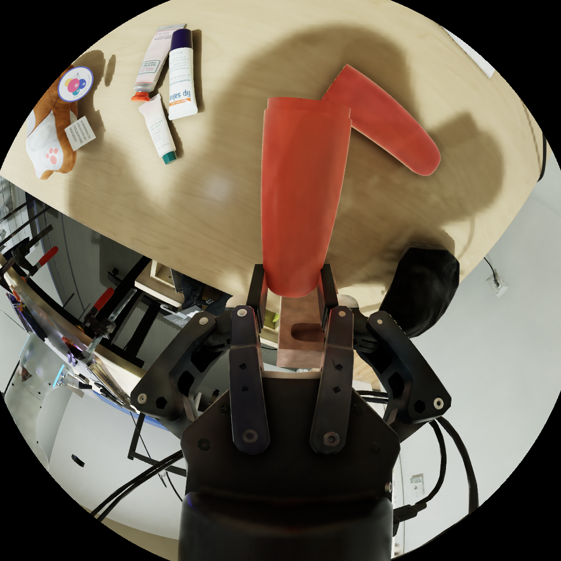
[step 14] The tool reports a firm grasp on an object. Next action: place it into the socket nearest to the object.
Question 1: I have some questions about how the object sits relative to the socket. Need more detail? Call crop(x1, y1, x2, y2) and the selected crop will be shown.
crop(160, 40, 490, 370)
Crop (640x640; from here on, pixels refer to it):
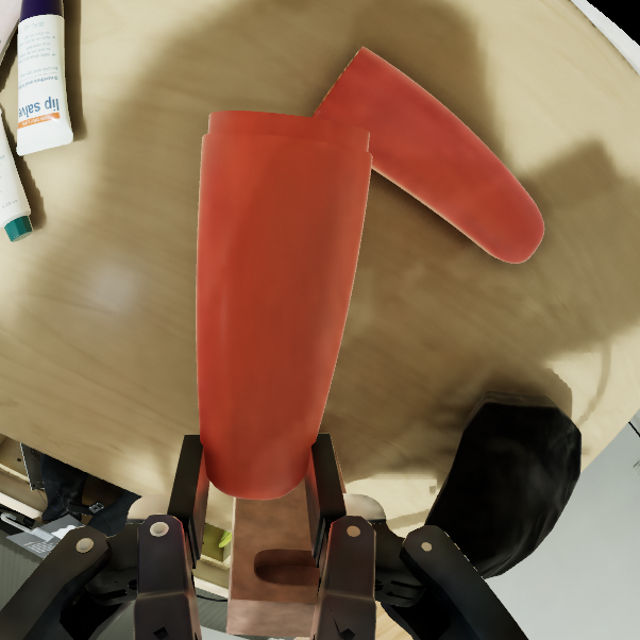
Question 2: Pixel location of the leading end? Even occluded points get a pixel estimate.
(251, 492)
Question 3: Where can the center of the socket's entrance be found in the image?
(297, 567)
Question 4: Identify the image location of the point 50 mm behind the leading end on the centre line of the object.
(266, 362)
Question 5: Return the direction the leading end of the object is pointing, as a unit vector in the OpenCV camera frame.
[-0.06, 0.80, 0.60]
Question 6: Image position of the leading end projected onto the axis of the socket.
(312, 519)
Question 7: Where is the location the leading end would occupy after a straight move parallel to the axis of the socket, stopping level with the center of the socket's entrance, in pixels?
(244, 542)
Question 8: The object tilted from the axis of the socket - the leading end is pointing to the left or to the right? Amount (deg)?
right, 1.1°
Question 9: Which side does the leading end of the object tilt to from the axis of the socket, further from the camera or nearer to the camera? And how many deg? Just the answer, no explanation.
nearer, 2.4°
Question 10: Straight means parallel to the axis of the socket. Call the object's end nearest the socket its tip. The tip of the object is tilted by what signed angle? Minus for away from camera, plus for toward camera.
+2.4°
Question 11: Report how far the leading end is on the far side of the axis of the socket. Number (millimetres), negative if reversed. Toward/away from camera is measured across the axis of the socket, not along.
6.8
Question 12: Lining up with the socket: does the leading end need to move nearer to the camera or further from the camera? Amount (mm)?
nearer, 6.8 mm
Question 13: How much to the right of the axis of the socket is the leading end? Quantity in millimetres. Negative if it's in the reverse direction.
-23.1
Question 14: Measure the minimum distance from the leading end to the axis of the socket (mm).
24.1 mm
